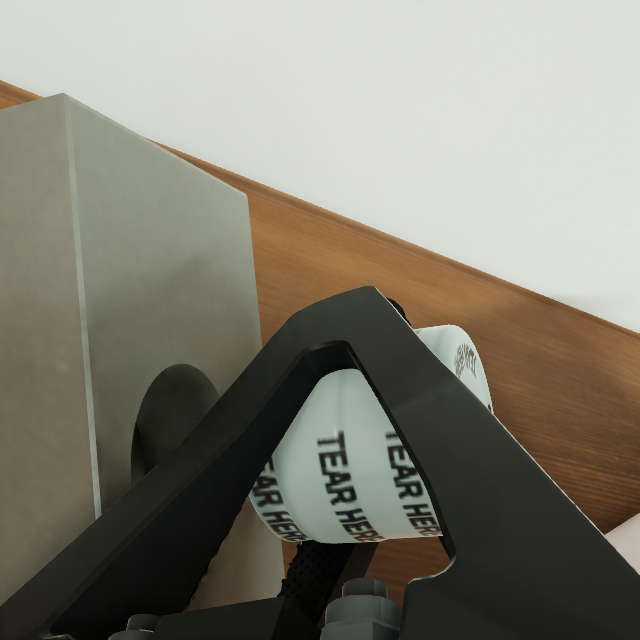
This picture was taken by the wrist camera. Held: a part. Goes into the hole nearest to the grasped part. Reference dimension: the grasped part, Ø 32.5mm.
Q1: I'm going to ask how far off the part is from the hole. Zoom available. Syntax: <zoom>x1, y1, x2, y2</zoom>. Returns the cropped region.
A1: <zoom>110, 260, 490, 640</zoom>
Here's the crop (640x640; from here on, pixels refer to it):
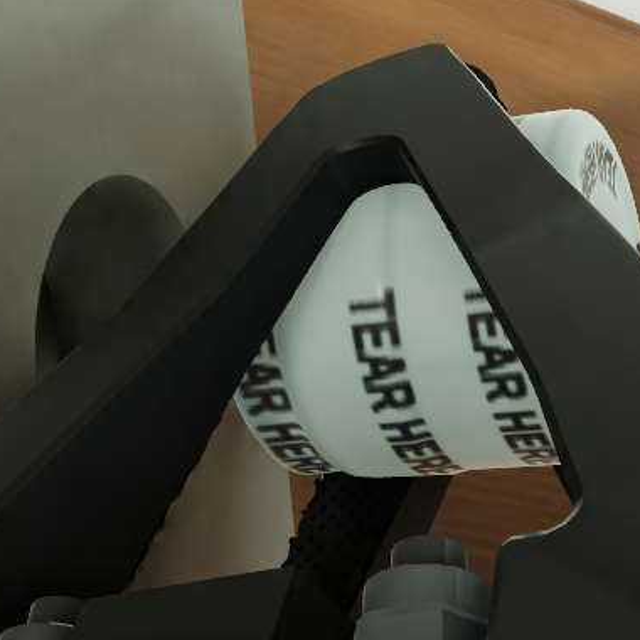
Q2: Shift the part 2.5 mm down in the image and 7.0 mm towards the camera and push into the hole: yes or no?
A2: No. Tilt the part's rear end 8 degrees away from the camera, pivoting on its leading end. Then make that move, and guide it straight in.
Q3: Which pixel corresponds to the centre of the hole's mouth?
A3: (134, 346)
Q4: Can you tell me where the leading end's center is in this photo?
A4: (295, 309)
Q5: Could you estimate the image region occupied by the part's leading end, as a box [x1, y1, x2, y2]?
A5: [209, 154, 364, 473]
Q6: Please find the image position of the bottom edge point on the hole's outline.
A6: (141, 528)
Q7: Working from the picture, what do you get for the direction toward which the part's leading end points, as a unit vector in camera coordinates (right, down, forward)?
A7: [-0.90, 0.16, 0.41]
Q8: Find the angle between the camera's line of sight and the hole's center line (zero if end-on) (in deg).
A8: 61 degrees
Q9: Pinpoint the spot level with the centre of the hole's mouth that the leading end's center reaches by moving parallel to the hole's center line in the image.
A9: (167, 319)
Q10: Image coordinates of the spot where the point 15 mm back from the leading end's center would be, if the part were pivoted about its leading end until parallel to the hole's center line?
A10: (440, 298)
